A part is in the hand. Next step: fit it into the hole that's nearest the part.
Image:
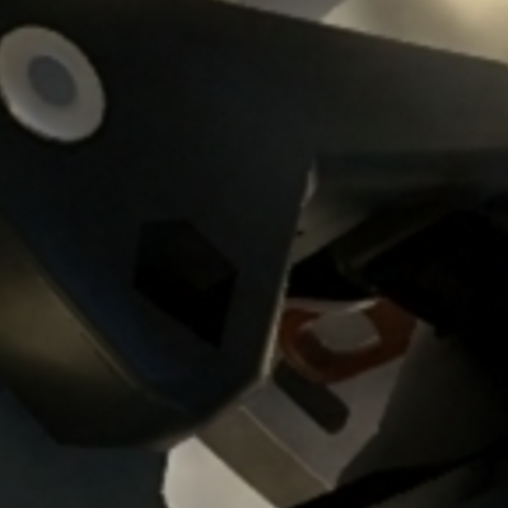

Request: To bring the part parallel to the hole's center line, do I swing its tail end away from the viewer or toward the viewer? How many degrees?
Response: 1° toward
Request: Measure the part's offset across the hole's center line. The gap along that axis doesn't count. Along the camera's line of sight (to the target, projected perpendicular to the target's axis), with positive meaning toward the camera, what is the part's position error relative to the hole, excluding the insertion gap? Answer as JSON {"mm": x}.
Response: {"mm": 5.5}
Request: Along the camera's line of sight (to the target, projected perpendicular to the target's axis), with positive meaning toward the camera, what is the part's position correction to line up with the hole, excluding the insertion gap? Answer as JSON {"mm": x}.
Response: {"mm": -5.5}
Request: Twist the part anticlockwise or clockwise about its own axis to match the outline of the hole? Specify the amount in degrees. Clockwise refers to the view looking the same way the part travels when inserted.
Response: 8° anticlockwise
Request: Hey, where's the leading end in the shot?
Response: (294, 351)
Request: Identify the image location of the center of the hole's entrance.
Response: (311, 395)
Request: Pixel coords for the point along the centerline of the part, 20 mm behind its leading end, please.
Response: (348, 329)
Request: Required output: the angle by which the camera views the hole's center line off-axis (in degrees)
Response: 36
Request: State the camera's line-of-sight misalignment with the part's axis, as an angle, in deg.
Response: 37
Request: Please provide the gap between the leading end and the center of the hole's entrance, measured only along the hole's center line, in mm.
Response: 7.9
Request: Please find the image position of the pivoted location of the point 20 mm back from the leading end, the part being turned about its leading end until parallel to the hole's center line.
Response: (348, 329)
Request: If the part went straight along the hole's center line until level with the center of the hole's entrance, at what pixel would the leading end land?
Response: (274, 358)
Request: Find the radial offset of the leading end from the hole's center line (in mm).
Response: 11.8
